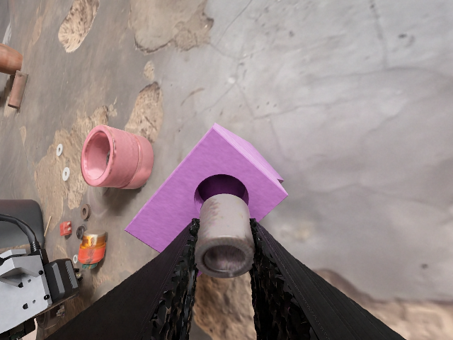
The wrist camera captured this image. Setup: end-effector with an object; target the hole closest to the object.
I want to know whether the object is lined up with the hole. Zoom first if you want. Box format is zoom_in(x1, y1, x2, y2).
zoom_in(150, 140, 290, 280)
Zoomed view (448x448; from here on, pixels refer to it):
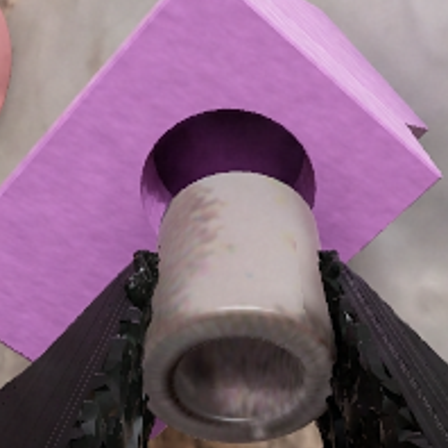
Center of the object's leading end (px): (237, 234)
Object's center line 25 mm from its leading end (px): (238, 356)
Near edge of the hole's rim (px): (228, 108)
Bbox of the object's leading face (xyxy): [159, 169, 316, 291]
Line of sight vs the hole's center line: 28°
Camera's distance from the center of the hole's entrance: 11.1 cm
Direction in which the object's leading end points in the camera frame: [-0.01, -0.48, 0.88]
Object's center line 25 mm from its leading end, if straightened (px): (239, 333)
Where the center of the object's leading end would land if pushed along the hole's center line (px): (237, 216)
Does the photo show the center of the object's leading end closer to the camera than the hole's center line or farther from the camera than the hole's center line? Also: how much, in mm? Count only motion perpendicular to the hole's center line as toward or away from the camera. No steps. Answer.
Farther, 5 mm
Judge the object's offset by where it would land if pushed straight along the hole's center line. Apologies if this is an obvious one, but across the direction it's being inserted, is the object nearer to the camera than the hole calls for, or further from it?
further
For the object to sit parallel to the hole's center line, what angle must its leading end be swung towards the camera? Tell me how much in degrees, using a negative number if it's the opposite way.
-9
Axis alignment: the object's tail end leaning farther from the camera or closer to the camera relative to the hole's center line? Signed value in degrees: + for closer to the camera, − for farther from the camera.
-9
